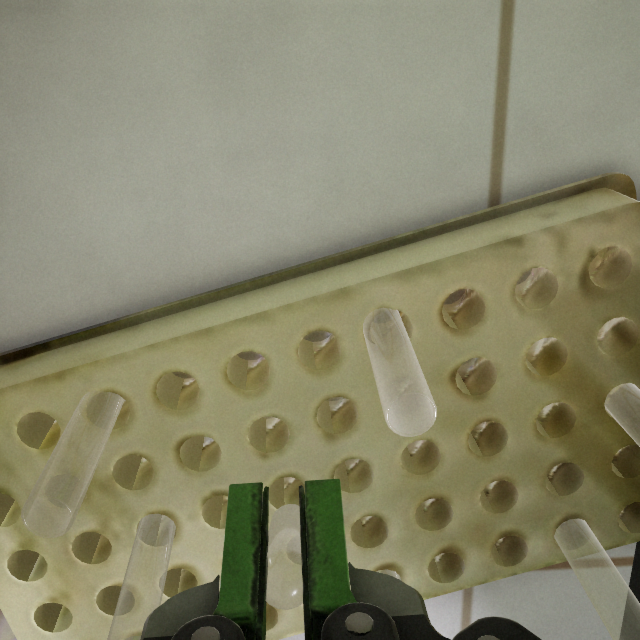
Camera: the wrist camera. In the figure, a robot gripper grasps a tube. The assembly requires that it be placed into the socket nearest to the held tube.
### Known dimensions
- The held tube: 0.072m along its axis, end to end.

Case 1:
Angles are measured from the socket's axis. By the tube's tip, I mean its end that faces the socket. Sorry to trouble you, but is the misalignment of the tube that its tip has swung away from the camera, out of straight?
Yes
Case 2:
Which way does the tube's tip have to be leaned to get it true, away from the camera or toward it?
Toward
